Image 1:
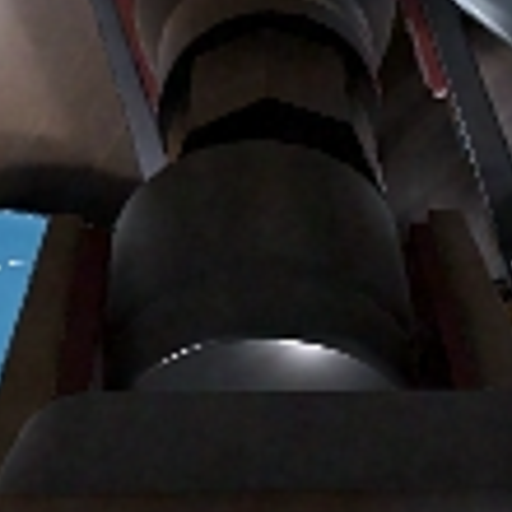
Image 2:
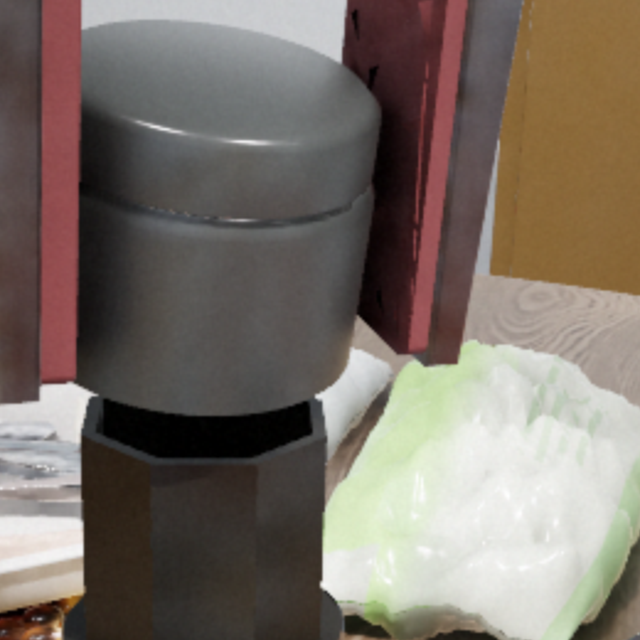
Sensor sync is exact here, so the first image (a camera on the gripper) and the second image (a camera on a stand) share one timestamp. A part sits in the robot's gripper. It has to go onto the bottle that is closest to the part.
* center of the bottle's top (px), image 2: (206,416)
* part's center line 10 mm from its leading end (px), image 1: (257,321)
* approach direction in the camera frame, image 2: [-0.10, 0.93, 0.36]
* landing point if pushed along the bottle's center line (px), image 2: (192,425)
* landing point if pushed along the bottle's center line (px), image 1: (253,216)
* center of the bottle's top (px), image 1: (272,200)
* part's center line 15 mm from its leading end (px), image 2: (205,193)
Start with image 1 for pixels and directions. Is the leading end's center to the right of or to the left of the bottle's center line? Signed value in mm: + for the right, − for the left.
-2.2
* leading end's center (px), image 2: (192,332)
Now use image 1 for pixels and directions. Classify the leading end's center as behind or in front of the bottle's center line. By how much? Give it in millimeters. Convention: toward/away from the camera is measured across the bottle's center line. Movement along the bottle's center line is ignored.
1.9 mm behind
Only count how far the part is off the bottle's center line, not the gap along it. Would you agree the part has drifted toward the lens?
No
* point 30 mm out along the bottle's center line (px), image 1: (279,345)
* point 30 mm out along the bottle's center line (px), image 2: (208,126)
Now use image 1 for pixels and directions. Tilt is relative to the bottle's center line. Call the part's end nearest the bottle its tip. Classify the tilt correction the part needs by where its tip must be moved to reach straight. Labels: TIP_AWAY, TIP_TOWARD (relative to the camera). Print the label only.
TIP_AWAY
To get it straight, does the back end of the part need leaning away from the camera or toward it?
Toward the camera
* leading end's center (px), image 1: (254,258)
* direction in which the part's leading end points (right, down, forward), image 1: [0.01, -0.63, 0.78]
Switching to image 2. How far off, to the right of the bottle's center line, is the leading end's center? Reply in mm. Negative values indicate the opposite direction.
-1.4
